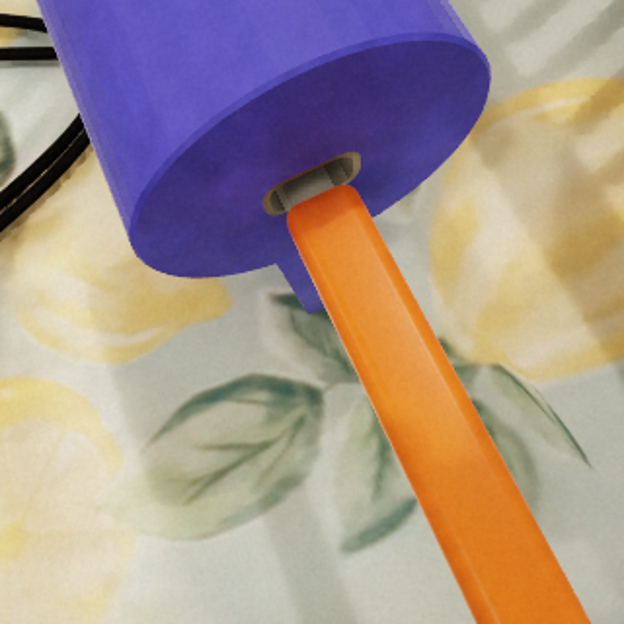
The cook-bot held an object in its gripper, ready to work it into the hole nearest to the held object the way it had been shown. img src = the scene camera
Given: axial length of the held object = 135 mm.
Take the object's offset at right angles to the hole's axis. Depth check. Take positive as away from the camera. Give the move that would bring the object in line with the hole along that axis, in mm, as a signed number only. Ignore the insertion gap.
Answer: -1.5
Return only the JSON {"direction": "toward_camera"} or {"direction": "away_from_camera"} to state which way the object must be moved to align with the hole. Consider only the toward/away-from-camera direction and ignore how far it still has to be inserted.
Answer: {"direction": "toward_camera"}
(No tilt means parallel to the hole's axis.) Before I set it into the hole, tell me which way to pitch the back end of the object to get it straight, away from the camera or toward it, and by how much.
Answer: Away from the camera by 4.7°
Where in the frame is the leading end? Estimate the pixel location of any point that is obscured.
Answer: (316, 200)
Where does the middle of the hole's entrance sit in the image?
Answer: (311, 185)
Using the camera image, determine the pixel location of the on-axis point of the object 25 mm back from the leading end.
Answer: (394, 353)
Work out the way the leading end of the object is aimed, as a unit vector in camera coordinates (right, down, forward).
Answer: [-0.36, -0.86, 0.37]
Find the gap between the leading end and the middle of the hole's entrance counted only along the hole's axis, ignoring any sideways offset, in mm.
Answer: 1.8
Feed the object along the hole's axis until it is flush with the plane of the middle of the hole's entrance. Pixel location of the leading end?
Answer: (311, 190)
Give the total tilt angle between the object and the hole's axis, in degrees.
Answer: 4.7
